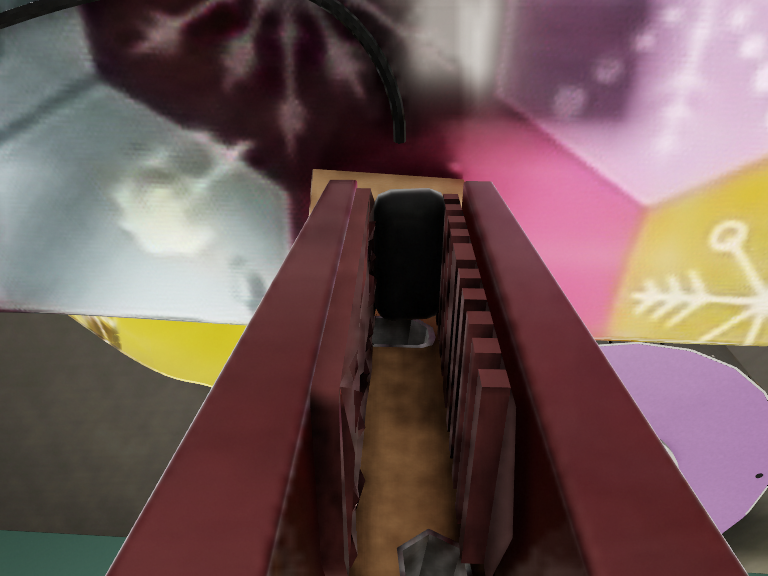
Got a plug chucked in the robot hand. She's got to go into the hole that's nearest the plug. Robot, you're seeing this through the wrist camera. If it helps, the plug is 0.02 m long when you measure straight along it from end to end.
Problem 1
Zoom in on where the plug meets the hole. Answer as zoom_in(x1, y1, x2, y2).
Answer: zoom_in(280, 140, 530, 390)
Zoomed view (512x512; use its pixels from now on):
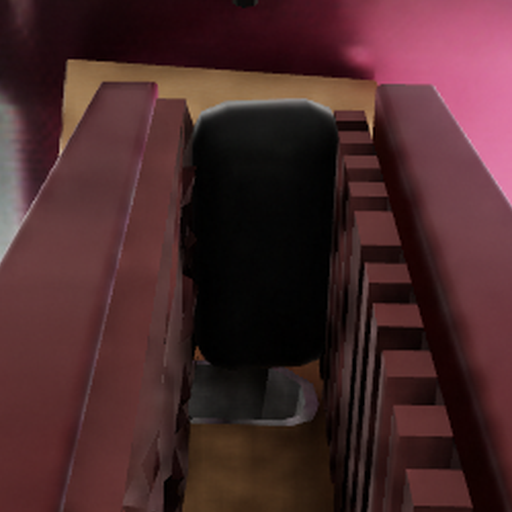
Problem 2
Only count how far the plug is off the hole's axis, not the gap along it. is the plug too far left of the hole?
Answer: no
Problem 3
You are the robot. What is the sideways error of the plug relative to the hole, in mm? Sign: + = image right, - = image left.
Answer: +2 mm
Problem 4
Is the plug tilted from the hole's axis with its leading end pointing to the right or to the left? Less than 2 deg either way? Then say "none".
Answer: Right
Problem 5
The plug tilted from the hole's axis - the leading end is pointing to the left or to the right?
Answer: Right
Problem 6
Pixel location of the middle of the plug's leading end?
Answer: [260, 357]
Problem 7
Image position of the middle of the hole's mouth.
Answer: [233, 391]
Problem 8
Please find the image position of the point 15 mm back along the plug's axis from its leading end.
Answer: [266, 172]
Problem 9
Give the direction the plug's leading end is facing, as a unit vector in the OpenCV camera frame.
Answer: [0.00, 0.85, 0.52]
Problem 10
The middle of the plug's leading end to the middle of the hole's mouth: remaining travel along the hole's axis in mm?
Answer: 3 mm
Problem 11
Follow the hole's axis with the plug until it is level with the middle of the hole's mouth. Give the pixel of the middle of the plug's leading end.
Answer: [255, 392]
